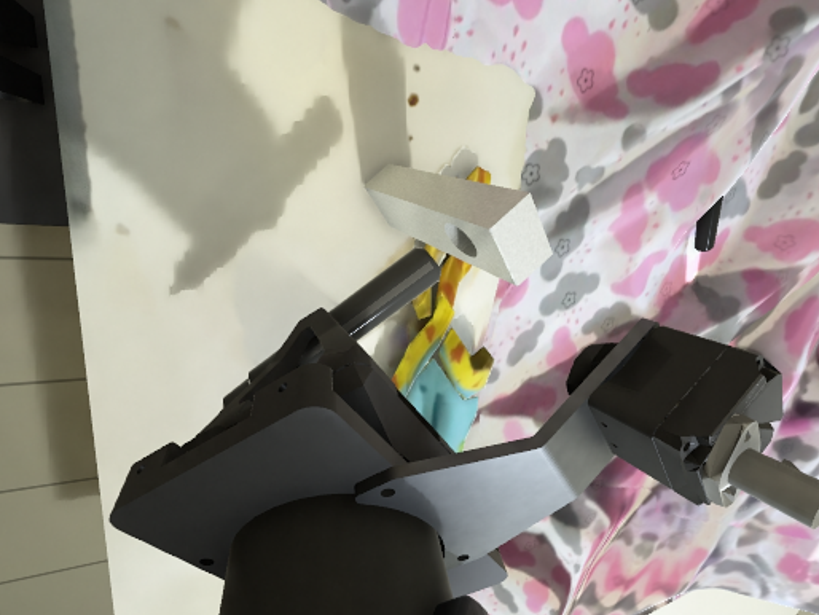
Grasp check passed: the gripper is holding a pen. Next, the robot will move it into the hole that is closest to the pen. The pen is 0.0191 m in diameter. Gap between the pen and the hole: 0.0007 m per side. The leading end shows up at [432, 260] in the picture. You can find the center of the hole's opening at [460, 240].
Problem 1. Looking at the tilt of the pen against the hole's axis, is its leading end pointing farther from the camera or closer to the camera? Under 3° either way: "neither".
closer

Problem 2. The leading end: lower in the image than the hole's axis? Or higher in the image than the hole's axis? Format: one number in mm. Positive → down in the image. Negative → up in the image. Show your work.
Leading end at [432, 260], hole at [460, 240]
Gap along the axis ≈ 16.3 mm
Pushed straight in, it lands at [457, 236]
Its miss has a component of 4.6 px up in the image
Scale that way ≈ 2.17 px/mm
Offset = 4.6 / 2.17 = 2.1 mm
=> -2.1

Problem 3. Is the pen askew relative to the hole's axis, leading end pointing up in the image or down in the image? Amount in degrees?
6° down
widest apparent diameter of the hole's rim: 44 px
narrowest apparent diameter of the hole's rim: 16 px
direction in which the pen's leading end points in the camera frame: [0.80, -0.60, -0.11]
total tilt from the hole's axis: 10°
